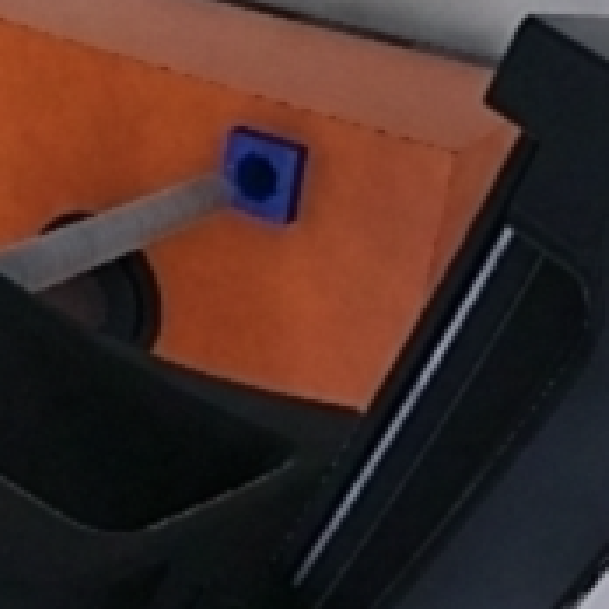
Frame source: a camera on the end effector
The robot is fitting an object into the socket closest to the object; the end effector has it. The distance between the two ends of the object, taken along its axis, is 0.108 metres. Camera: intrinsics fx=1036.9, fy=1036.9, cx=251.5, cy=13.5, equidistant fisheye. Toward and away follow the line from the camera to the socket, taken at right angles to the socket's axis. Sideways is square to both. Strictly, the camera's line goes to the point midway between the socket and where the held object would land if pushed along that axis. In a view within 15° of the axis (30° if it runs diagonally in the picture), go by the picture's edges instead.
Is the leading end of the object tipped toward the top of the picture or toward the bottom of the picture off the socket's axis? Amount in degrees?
up, 0.3°
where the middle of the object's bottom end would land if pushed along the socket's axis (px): (249, 178)
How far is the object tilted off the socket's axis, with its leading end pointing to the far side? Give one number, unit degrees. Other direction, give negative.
1.0
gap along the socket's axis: 10 mm
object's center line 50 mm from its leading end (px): (67, 251)
